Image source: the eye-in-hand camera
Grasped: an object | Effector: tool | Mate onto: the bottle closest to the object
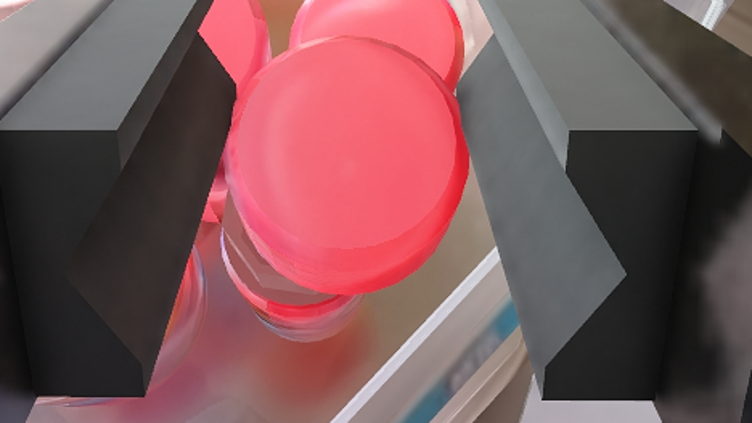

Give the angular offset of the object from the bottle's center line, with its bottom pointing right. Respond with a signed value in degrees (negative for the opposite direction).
1
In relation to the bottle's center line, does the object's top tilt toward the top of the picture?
Yes
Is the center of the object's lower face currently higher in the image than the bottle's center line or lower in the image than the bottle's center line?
Lower
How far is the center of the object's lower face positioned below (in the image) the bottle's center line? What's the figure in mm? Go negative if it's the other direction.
2
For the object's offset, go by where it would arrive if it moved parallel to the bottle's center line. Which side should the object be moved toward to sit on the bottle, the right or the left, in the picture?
left
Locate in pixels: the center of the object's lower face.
(346, 187)
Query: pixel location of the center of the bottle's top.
(295, 207)
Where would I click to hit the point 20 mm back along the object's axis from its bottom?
(346, 140)
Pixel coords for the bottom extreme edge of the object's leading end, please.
(346, 295)
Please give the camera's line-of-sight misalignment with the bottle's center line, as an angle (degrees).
12°
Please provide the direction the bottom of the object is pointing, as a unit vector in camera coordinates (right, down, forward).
[0.02, 0.24, 0.97]
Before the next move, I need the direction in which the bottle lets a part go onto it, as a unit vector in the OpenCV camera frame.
[0.00, 0.20, 0.98]
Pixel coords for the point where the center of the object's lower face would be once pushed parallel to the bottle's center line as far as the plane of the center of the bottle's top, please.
(343, 221)
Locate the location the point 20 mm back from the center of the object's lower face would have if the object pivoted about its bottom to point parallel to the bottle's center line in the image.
(349, 147)
